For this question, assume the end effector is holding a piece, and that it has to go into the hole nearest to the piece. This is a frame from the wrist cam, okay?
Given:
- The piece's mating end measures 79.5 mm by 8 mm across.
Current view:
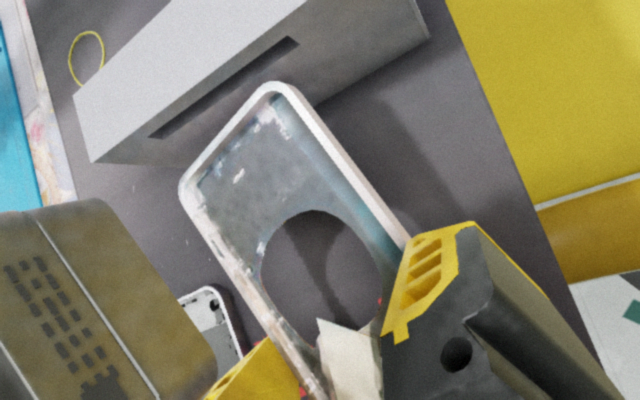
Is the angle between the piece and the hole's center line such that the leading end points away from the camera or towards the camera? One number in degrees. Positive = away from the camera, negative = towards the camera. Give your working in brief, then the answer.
If it were straight, the piece would be seen about 68° from end-on
It's seen about 65° from end-on
Its back end leans 68 - 65 = 3° towards the camera, so its leading end points away from the camera
Final answer: 3

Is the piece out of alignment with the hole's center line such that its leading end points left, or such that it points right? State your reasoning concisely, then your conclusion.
Leading end at (223, 135)
50 mm back along its center line: (286, 225)
If it were straight, that would be at (258, 240)
The difference has a component of 31.6 px right
At about 2.35 px/mm, that's 31.6 / 2.35 = 13.4 mm
Its back end leans asin(13.4 / 50) = 16° that way, so its leading end points left
Final answer: left

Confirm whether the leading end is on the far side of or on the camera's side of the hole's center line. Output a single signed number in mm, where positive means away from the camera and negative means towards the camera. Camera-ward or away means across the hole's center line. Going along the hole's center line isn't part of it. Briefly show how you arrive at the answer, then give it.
Leading end at (223, 135), hole at (216, 95)
Gap along the axis ≈ 10.2 mm
Pushed straight in, it lands at (216, 115)
Its miss has a component of 19.2 px away from the camera
Scale that way ≈ 1.11 px/mm
Offset = 19.2 / 1.11 = 17.3 mm
Final answer: 17.3

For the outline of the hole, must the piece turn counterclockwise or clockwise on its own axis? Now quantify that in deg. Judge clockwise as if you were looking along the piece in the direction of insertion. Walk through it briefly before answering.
Across its leading end, its midline runs from (183, 180) to (271, 80)
Matched to the hole, that would run from (182, 180) to (272, 81)
So it's rolled about 2° counterclockwise
Final answer: 2° clockwise
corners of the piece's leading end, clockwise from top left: (265, 79), (276, 82), (189, 179), (177, 181)
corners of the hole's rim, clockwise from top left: (146, 137), (287, 35), (300, 44), (163, 139)
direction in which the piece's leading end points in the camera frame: [-0.58, -0.80, 0.14]
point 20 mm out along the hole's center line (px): (230, 139)
